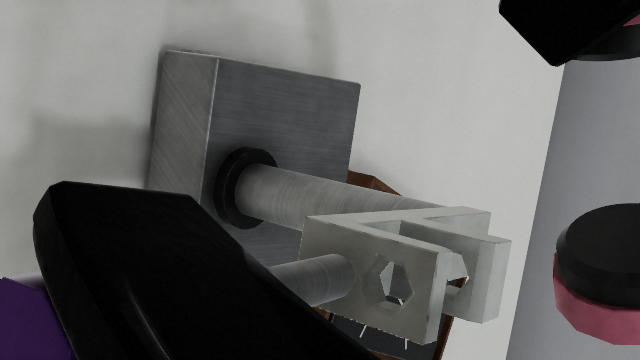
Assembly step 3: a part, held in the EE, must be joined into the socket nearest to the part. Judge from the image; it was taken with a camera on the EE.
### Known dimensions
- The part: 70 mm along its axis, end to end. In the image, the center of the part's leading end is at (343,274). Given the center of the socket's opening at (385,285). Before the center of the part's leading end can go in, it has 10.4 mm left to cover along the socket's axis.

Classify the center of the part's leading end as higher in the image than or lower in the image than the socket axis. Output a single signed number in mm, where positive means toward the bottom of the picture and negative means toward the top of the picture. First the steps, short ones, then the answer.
Leading end at (343,274), socket at (385,285)
Gap along the axis ≈ 10.4 mm
Pushed straight in, it lands at (373,268)
Its miss has a component of 18.8 px toward the top of the picture
Scale that way ≈ 5.2 px/mm
Offset = 18.8 / 5.2 = 3.6 mm
Answer: -3.6

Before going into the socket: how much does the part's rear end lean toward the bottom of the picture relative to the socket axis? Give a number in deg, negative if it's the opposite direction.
+2

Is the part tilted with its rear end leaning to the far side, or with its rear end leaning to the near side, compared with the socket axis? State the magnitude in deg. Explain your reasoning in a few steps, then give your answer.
If it were straight, the part would be seen about 35° from end-on
It's seen about 30° from end-on
Its rear end leans 35 - 30 = 5° to the near side, so its leading end points to the far side
Answer: 5° to the near side

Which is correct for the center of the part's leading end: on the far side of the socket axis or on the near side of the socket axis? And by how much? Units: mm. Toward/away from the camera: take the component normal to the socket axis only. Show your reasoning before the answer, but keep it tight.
Leading end at (343,274), socket at (385,285)
Gap along the axis ≈ 10.4 mm
Pushed straight in, it lands at (373,268)
Its miss has a component of 8.9 px to the far side
Scale that way ≈ 4.34 px/mm
Offset = 8.9 / 4.34 = 2.1 mm
Answer: 2.1 mm to the far side
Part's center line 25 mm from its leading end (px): (264,294)
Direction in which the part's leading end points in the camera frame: [0.51, -0.02, 0.86]
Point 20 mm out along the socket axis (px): (325,298)
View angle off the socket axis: 32°
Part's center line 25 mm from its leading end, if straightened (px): (252,290)
